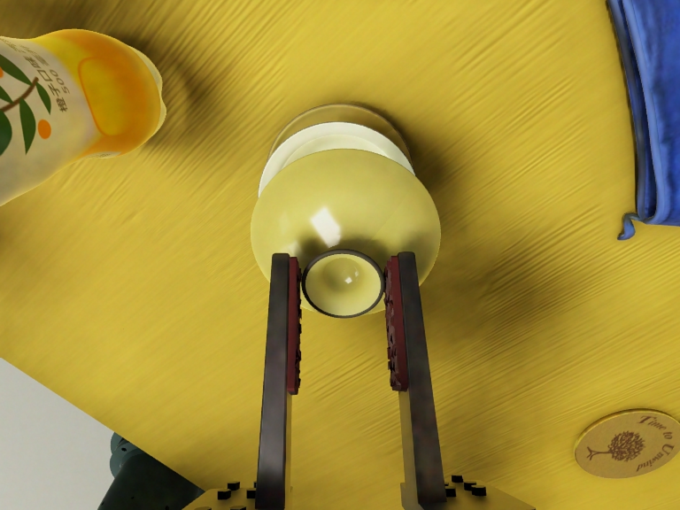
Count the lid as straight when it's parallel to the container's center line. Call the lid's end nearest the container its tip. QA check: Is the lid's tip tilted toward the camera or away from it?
The tip is tilted 3° toward the camera.
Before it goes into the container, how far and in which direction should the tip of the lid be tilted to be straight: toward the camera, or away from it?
3° away from the camera
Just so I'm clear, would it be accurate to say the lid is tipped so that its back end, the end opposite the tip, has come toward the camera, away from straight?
No
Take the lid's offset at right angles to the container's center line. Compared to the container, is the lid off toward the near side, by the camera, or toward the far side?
Toward the near side, 9.7 mm.
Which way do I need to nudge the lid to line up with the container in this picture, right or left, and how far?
Left, 4.5 mm
